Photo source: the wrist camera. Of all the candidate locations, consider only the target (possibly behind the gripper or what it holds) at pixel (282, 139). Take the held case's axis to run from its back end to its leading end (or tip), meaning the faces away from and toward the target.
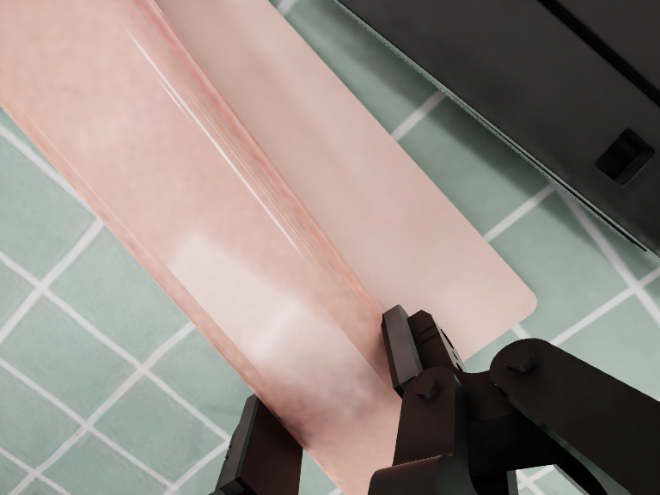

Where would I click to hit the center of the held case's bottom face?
(254, 257)

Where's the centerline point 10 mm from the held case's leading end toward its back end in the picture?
(247, 269)

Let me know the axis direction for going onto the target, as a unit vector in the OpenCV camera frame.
[0.03, -0.33, 0.94]

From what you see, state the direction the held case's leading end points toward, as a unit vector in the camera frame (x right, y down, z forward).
[0.02, -0.31, 0.95]

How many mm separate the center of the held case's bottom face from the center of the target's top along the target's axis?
Can't tell exactly from nearly end-on: roughly 12 to 26 mm. A look from the side would settle it.

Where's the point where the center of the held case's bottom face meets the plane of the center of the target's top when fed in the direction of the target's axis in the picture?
(264, 239)

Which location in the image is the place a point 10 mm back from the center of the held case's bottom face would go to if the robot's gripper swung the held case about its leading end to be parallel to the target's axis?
(247, 270)

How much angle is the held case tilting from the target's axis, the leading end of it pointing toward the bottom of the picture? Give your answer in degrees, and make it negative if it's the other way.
2

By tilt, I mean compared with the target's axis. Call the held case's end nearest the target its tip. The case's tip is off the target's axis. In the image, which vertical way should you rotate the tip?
Up

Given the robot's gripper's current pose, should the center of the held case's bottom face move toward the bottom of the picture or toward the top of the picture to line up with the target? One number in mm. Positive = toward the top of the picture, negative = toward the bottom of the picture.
33.2

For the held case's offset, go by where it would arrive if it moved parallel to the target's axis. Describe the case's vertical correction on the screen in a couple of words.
Move it up

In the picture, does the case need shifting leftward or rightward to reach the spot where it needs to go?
It needs shifting rightward.

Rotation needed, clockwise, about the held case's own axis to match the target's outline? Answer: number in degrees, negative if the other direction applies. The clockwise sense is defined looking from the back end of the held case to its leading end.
-9

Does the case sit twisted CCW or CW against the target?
It sits twisted 9° CW.
